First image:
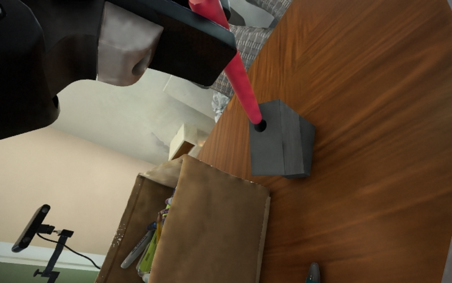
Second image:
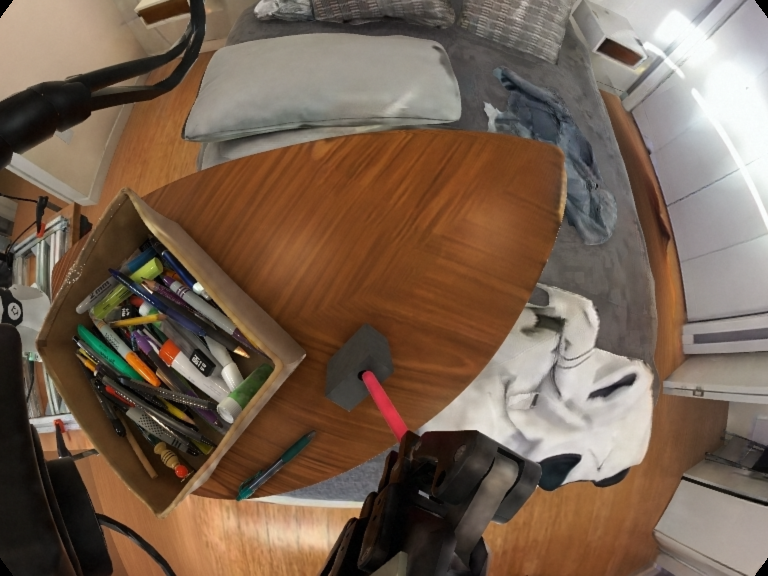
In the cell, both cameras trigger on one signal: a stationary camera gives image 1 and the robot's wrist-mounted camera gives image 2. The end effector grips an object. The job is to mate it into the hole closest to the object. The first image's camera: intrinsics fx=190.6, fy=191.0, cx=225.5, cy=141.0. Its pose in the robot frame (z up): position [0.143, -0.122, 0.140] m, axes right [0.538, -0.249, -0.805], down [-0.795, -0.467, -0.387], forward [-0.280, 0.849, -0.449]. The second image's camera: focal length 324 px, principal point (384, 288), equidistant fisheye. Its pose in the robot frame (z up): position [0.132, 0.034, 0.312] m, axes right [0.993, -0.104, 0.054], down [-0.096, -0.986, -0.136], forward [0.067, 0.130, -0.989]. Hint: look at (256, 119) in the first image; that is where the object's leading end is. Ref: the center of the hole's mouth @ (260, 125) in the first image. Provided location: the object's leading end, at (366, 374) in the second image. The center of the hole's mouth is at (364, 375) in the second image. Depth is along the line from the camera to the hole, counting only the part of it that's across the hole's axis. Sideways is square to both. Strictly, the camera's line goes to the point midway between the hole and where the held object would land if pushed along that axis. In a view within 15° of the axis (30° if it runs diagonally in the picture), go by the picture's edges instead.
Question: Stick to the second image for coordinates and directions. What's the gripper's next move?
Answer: Swing the object's tail end 18 degrees to the left and 6 degrees toward the viewer, pivoting on its leading end. Move the object 0.2 cm to the left and 0.4 cm away from the viewer. Then slide it straight in.

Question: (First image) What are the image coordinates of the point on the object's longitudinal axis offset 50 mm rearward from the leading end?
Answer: (240, 83)

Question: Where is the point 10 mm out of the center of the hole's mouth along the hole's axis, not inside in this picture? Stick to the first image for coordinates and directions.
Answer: (254, 123)

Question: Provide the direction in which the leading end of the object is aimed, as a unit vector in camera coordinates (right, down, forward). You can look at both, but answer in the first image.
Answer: [0.31, 0.27, 0.91]

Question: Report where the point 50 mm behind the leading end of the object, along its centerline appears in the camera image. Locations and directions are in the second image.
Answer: (394, 420)

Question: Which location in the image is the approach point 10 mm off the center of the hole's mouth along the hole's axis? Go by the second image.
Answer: (364, 383)

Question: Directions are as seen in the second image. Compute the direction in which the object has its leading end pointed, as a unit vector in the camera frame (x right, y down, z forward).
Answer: [-0.40, -0.43, 0.81]

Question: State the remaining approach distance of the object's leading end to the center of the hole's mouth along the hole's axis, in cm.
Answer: 0.3 cm

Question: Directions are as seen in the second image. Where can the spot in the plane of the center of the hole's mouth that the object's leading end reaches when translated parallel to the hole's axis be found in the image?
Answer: (366, 371)

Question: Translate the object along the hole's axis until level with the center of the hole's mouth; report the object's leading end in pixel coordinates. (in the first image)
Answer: (258, 120)

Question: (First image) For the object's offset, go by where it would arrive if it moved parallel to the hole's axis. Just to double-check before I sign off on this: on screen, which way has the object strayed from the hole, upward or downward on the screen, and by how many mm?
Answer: Upward, 3 mm

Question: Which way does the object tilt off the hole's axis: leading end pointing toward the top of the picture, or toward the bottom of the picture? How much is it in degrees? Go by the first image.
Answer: down, 16 degrees

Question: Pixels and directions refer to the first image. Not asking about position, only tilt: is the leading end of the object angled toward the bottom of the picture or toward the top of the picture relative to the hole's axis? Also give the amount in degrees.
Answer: down, 16 degrees
